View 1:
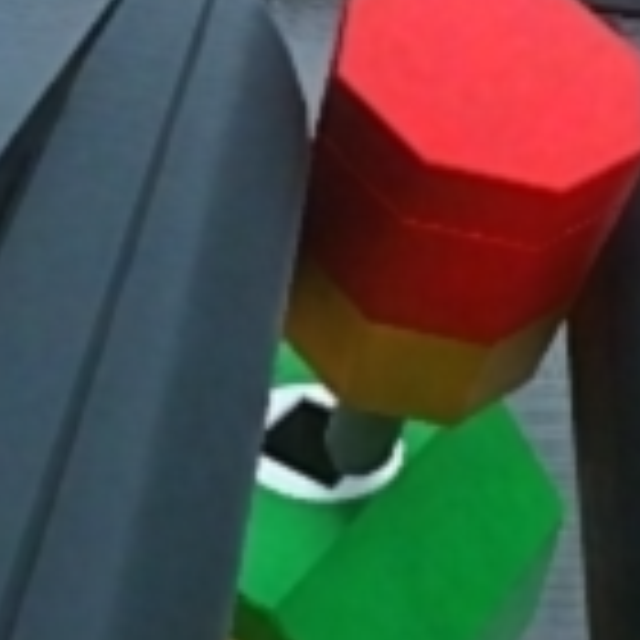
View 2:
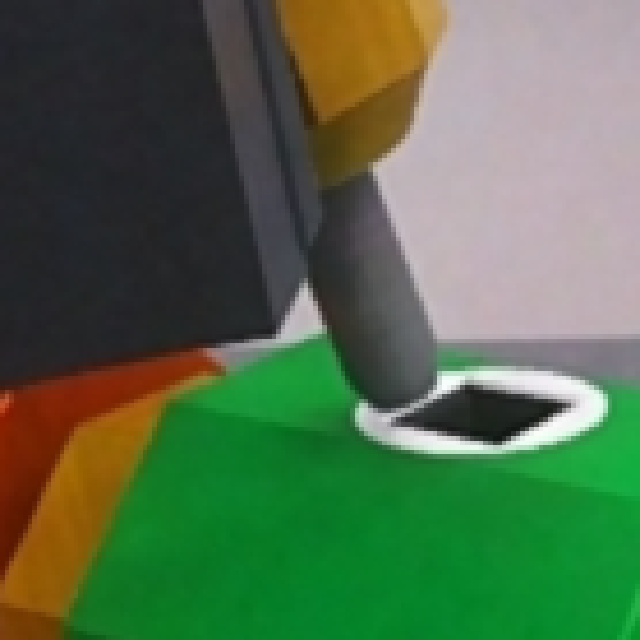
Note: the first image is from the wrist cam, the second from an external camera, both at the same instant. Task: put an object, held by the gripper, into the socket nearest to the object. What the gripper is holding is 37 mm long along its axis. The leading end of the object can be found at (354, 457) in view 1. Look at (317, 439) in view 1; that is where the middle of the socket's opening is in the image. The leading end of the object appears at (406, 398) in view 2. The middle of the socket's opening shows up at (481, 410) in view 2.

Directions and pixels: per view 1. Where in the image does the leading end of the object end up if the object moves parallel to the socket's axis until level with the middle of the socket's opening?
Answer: (351, 474)
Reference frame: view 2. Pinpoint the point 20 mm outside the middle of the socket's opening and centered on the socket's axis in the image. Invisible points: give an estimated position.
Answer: (462, 23)
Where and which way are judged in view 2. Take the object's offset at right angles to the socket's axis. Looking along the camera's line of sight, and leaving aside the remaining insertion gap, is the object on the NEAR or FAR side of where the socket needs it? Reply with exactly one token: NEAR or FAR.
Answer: NEAR
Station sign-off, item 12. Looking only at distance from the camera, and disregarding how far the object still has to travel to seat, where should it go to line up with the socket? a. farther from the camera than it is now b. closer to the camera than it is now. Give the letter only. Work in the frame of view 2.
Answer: a
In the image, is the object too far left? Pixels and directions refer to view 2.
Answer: Yes
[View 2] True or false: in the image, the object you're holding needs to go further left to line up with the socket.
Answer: False
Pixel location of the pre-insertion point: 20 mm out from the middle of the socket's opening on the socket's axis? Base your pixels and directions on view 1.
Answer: (348, 207)
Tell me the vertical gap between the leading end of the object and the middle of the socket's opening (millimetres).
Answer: 2 mm
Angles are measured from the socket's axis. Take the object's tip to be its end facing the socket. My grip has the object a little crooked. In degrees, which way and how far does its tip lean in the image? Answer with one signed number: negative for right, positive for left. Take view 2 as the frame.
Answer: -17°
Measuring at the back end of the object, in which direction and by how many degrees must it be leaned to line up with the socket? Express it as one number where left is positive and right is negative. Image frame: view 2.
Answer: -17°
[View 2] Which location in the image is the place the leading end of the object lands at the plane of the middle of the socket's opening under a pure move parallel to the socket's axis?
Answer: (407, 428)
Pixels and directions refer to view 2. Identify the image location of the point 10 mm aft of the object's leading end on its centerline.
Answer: (337, 220)
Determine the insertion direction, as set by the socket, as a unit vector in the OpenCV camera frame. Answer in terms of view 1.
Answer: [-0.13, 0.81, 0.57]
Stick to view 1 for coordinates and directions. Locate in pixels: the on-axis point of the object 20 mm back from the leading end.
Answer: (419, 281)
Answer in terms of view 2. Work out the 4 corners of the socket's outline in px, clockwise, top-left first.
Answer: (389, 418), (467, 381), (572, 402), (495, 440)
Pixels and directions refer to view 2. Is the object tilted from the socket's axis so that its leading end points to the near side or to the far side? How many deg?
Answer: far side, 3°
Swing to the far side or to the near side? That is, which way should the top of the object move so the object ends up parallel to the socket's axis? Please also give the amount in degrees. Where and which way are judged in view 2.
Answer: far side, 3°
